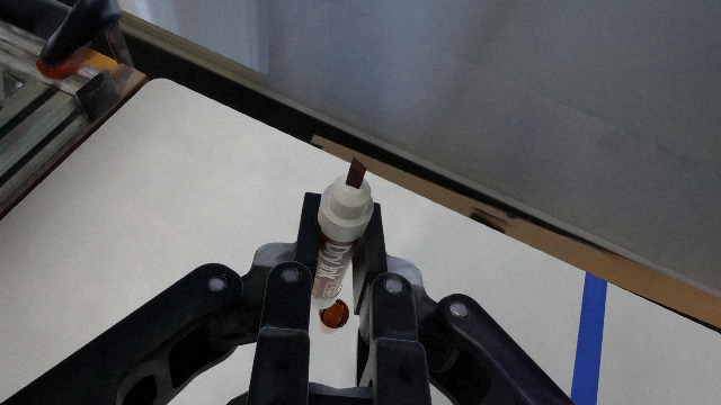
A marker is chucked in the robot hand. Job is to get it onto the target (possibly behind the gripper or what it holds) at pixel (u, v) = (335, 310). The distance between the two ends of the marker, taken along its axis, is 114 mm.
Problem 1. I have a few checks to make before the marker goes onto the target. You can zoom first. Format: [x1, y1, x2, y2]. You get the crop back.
[240, 220, 360, 340]
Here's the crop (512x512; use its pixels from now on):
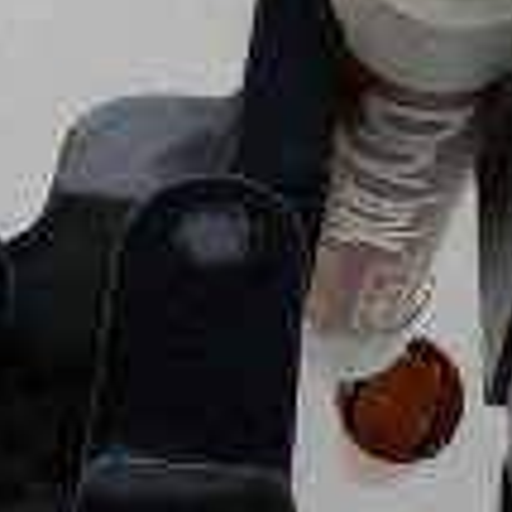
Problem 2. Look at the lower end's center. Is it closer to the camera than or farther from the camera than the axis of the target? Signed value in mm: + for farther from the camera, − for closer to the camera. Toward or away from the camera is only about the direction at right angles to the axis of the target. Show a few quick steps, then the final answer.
Lower end at [341, 306], target at [406, 385]
Gap along the axis ≈ 32.7 mm
Pushed straight on, it lands at [317, 384]
Its miss has a component of 32.3 px closer to the camera
Scale that way ≈ 7.43 px/mm
Offset = 32.3 / 7.43 = 4.3 mm
Final answer: -4.3
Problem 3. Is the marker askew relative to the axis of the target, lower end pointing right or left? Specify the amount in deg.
0°
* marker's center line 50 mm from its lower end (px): [391, 143]
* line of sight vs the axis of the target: 17°
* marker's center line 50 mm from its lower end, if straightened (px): [395, 138]
